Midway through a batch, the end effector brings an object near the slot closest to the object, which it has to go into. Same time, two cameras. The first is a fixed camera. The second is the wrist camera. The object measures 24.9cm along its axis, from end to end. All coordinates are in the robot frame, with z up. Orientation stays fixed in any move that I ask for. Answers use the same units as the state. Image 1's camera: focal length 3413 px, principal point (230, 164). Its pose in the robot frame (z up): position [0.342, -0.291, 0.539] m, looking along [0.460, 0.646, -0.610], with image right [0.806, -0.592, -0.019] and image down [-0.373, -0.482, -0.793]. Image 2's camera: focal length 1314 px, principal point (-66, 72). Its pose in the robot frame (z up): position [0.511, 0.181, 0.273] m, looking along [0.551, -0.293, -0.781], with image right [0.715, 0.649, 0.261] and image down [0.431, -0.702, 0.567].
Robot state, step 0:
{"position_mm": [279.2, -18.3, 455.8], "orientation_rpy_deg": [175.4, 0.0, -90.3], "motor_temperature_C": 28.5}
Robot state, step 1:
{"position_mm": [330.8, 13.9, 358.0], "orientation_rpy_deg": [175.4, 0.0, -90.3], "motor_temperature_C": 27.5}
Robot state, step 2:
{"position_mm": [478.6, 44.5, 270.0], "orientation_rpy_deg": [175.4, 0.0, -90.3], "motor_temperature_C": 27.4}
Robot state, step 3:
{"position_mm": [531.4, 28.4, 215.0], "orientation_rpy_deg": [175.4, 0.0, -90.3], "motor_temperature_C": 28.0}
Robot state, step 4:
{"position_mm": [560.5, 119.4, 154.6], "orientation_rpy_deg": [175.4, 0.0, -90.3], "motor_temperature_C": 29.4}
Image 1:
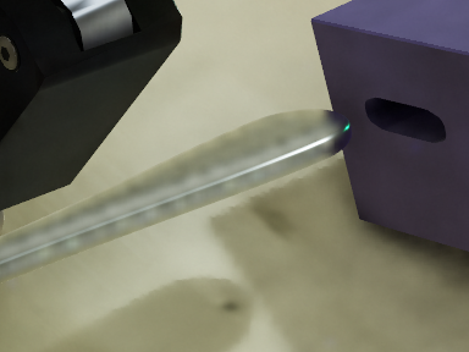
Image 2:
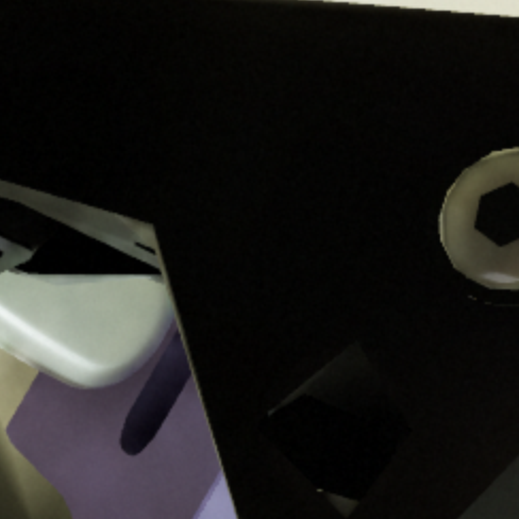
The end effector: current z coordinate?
154.6 mm
